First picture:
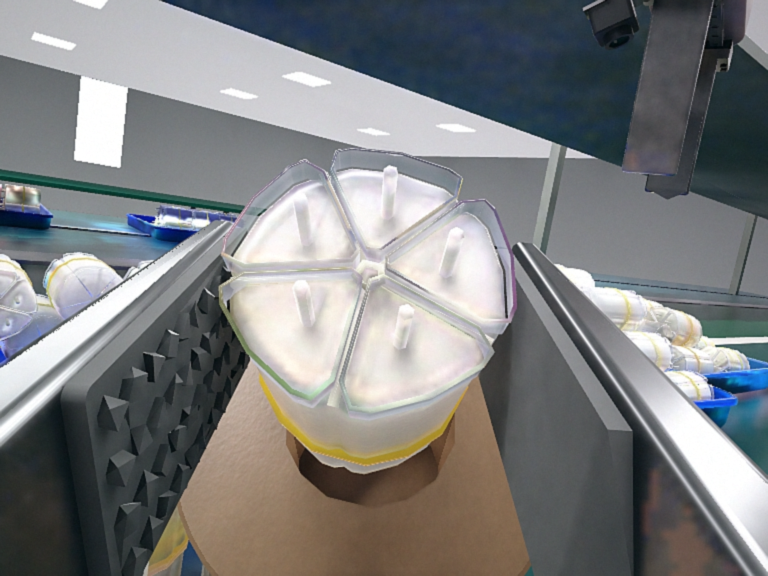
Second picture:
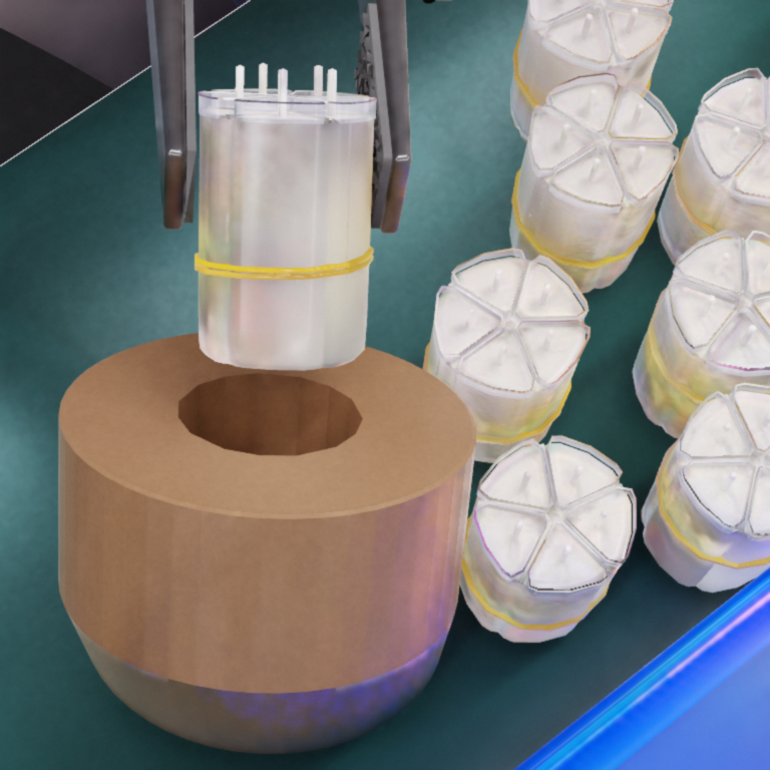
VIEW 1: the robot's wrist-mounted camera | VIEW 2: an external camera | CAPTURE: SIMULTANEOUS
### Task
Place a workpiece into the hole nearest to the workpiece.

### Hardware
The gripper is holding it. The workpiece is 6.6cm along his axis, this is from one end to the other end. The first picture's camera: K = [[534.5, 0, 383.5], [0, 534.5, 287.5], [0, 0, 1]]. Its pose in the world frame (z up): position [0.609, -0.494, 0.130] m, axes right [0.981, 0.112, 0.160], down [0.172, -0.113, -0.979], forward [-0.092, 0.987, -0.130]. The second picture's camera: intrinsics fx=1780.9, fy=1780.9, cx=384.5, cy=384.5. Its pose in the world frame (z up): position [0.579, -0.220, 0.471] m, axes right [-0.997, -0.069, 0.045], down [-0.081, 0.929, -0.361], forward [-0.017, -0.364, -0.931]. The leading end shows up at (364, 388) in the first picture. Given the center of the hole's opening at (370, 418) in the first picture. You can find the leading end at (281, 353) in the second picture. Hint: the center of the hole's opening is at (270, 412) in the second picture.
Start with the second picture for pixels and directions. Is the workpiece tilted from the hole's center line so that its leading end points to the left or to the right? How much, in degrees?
2° right

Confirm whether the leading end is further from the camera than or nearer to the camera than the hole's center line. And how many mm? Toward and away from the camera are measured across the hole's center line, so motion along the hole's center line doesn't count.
0 mm

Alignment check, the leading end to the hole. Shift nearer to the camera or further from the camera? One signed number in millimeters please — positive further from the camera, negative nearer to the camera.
0

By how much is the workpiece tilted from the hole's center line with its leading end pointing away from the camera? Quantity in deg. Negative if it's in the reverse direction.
-12

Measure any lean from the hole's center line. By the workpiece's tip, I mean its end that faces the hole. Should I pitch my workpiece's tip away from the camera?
Yes.
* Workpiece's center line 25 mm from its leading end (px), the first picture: (366, 350)
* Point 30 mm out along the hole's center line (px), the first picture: (373, 355)
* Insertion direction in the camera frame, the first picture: [-0.04, 0.63, 0.77]
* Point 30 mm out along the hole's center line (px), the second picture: (277, 294)
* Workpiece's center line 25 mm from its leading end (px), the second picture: (283, 246)
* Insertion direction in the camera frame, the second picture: [-0.08, 0.90, 0.43]
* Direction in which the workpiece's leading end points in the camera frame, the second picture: [-0.03, 0.97, 0.23]
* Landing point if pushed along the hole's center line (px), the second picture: (277, 413)
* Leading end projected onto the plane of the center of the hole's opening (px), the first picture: (363, 417)
